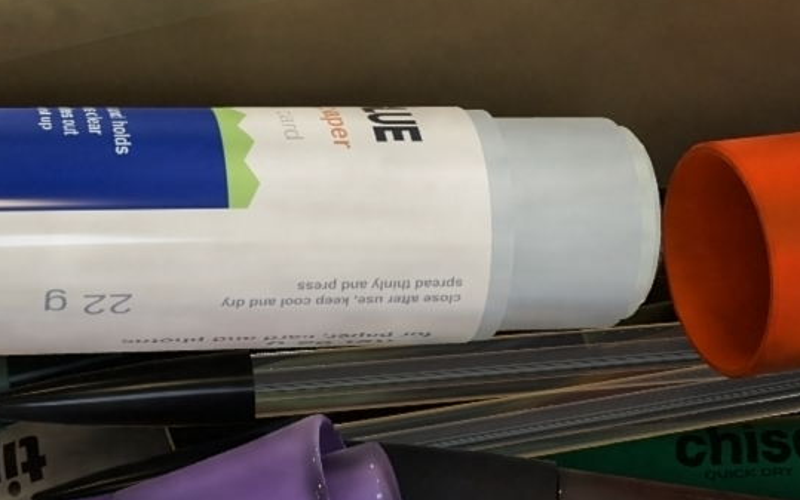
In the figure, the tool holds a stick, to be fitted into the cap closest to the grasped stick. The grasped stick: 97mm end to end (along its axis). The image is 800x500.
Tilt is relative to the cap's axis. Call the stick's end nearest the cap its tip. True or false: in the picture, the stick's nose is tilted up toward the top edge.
False
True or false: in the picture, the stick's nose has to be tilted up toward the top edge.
True
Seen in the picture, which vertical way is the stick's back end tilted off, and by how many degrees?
Up, 6°
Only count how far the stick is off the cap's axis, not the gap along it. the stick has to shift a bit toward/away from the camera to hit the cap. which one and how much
toward, 1.4 mm
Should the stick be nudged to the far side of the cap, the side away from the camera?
No
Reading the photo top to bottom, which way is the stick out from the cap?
Toward the top
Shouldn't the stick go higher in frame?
No
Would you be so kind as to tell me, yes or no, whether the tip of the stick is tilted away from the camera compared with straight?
No
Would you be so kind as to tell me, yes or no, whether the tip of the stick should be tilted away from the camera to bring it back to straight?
Yes
